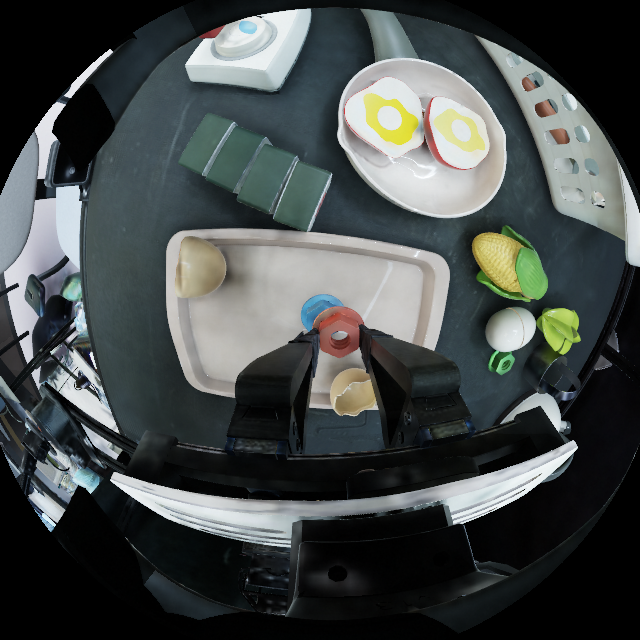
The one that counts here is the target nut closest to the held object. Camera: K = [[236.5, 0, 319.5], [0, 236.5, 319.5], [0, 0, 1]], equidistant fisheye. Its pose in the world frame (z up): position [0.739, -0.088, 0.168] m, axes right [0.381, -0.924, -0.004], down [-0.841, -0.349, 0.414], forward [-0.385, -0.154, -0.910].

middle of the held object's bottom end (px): (338, 330)
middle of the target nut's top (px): (323, 322)
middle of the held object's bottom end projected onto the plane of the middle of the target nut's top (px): (337, 320)
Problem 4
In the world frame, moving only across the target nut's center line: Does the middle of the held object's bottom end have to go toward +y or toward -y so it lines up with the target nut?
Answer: +y
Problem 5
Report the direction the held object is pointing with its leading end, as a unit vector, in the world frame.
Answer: [0.03, 0.00, -1.00]
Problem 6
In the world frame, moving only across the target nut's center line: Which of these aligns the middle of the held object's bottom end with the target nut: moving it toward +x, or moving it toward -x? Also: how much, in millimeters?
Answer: -x, 5.2 mm
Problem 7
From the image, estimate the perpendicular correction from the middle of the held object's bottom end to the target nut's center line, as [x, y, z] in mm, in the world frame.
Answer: [-5.2, 8.2, 0.0]
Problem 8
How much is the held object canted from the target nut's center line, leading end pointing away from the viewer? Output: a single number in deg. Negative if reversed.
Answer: -2
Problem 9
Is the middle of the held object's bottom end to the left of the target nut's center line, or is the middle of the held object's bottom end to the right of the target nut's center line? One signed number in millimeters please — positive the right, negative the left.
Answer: 9.7
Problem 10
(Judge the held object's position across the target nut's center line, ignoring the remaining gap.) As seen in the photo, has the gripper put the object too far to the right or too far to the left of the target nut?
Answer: It has put it too far to the right.
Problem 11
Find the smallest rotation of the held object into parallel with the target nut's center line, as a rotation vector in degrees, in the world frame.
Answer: [0, 2, 0]
